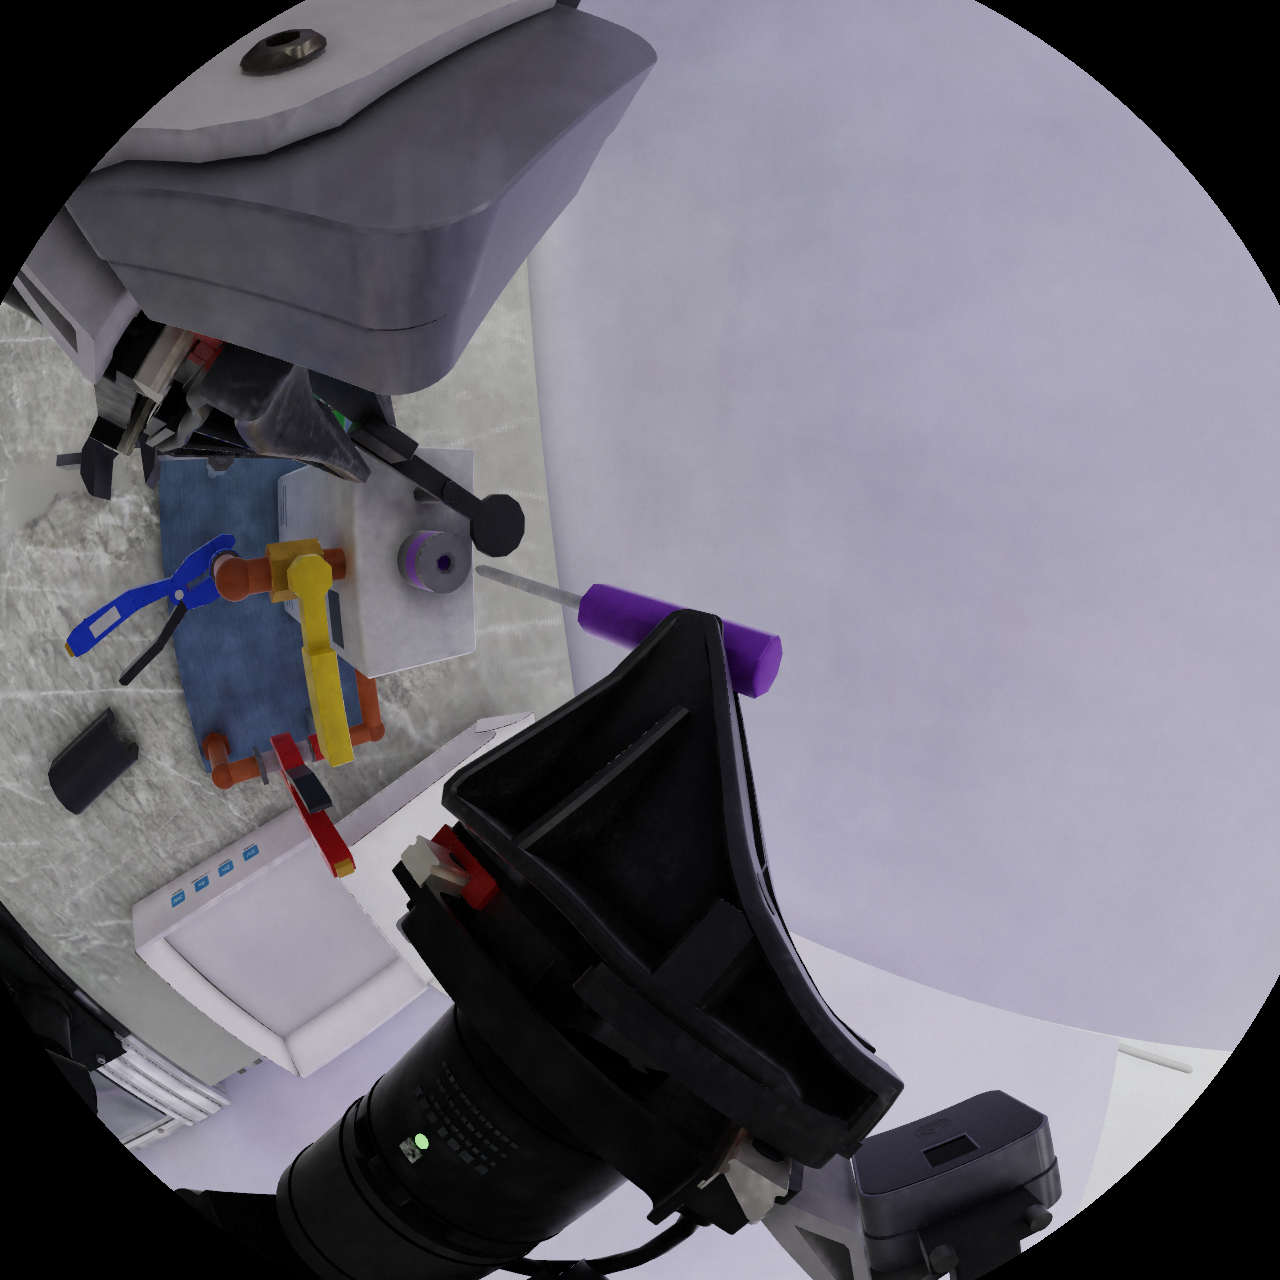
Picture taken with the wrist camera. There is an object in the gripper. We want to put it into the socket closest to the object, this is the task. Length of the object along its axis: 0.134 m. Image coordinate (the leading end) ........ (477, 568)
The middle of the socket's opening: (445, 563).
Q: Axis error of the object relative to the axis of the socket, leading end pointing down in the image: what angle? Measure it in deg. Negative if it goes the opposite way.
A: -4
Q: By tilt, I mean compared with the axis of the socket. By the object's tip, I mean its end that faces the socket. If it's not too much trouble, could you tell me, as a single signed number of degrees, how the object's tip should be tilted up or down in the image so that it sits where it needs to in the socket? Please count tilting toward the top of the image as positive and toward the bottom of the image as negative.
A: -4°
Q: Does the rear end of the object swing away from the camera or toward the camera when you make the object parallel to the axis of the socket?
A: Toward
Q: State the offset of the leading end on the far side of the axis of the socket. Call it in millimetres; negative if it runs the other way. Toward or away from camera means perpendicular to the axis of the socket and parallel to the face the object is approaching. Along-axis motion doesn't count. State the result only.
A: +5.8
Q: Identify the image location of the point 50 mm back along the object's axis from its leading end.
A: (554, 594)
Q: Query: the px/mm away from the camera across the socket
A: 1.9
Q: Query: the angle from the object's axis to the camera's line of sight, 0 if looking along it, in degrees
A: 36°
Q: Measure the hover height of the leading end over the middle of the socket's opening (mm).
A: 18.3 mm
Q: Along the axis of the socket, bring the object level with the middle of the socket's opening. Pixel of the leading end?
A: (456, 564)
